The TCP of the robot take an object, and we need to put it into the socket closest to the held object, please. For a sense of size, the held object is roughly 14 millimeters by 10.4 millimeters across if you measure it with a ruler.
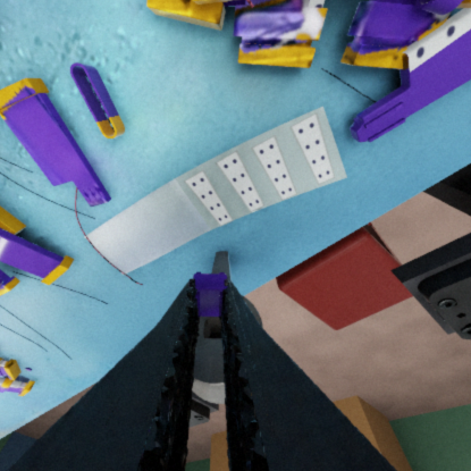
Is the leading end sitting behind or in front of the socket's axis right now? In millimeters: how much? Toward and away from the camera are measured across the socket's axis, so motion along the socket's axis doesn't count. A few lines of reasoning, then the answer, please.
Leading end at (210, 309), socket at (216, 327)
Gap along the axis ≈ 26.2 mm
Pushed straight in, it lands at (218, 341)
Its miss has a component of 13.4 px toward the viewer
Scale that way ≈ 1.87 px/mm
Offset = 13.4 / 1.87 = 7.2 mm
=> 7.2 mm in front

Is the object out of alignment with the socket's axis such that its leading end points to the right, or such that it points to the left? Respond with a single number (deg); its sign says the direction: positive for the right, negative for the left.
-7

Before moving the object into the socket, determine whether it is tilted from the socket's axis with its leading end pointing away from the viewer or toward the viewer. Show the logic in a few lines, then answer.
If it were straight, the object would be seen about 37° from end-on
It's seen about 25° from end-on
Its back end leans 37 - 25 = 12° toward the viewer, so its leading end points away from the viewer
=> away

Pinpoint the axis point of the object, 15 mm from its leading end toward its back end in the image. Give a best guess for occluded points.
(210, 292)

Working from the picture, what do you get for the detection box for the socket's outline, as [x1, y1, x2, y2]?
[202, 317, 230, 338]

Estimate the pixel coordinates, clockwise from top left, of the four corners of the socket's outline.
(205, 318), (230, 317), (230, 338), (202, 338)

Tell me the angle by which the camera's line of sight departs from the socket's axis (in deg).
32

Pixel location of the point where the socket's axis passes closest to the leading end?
(208, 296)
